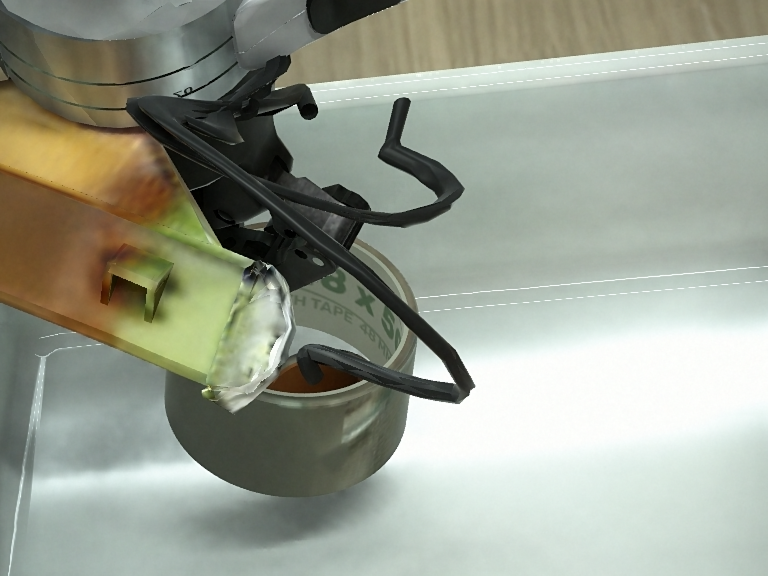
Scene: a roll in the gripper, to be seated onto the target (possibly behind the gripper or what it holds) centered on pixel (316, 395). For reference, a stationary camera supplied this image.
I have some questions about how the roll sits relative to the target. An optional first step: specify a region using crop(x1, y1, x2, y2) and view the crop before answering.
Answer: crop(110, 230, 440, 560)
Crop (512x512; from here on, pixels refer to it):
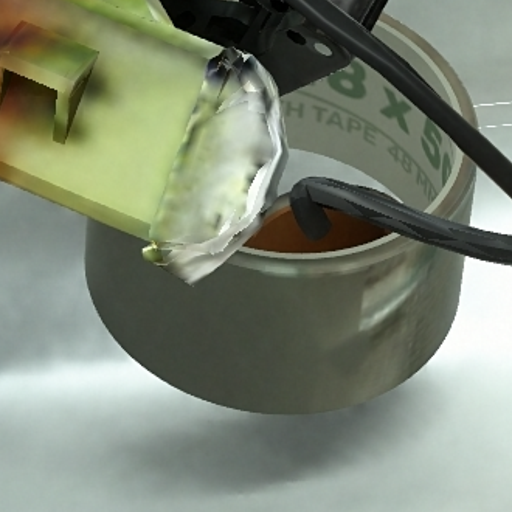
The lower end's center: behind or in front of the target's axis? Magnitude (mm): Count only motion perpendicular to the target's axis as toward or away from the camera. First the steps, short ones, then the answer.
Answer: Lower end at (272, 269), target at (320, 256)
Gap along the axis ≈ 12.6 mm
Pushed straight on, it lands at (281, 306)
Its miss has a component of 38.8 px toward the viewer
Scale that way ≈ 3.19 px/mm
Offset = 38.8 / 3.19 = 12.2 mm
Answer: 12.2 mm in front
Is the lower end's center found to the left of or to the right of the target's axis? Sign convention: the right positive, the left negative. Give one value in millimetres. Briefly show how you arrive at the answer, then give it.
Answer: Lower end at (272, 269), target at (320, 256)
Gap along the axis ≈ 12.6 mm
Pushed straight on, it lands at (281, 306)
Its miss has a component of 48.7 px to the left
Scale that way ≈ 4.36 px/mm
Offset = 48.7 / 4.36 = 11.2 mm
Answer: -11.2
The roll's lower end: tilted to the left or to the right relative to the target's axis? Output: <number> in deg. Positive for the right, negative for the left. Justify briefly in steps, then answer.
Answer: Lower end at (272, 269)
30 mm back along its center line: (281, 178)
If it were straight, that would be at (250, 179)
The difference has a component of 30.1 px to the right
At about 4.51 px/mm, that's 30.1 / 4.51 = 6.7 mm
Its back end leans asin(6.7 / 30) = 13° that way, so its lower end points to the left
Answer: -13
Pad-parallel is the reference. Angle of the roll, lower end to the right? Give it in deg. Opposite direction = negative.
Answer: 1
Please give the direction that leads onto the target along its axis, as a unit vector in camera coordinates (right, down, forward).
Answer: [0.14, 0.69, 0.71]
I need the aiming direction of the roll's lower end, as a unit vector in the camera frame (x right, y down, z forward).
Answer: [-0.09, 0.70, 0.71]
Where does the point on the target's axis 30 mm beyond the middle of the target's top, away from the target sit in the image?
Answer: (299, 168)
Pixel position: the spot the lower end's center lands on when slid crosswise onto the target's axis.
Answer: (311, 220)
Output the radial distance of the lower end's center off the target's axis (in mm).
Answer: 16.5
